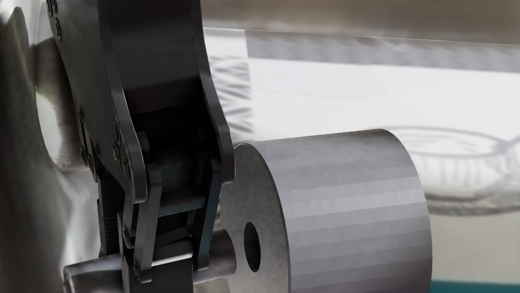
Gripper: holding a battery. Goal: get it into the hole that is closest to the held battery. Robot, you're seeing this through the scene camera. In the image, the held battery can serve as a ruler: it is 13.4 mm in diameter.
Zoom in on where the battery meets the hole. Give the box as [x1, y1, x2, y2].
[40, 63, 270, 293]
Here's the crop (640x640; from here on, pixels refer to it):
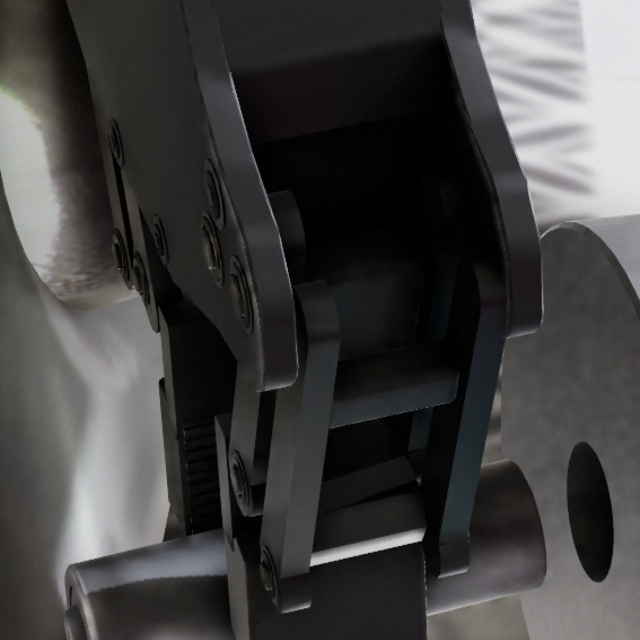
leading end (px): (526, 522)
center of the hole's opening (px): (589, 512)
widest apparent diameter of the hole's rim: 142 px
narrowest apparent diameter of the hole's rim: 44 px
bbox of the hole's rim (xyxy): [566, 441, 613, 582]
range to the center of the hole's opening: 45.4 cm
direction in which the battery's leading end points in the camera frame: [0.94, -0.21, 0.28]
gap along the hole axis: 7 mm
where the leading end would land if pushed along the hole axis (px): (591, 514)
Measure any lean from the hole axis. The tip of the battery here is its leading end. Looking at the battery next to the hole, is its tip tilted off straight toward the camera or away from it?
Its tip is tilted off toward the camera.
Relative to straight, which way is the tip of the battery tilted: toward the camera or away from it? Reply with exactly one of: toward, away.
toward
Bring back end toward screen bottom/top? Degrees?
Toward screen top, 6.4°
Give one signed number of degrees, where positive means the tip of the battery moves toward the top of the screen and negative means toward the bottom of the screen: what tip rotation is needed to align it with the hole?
-6.4
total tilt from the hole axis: 7.0 degrees
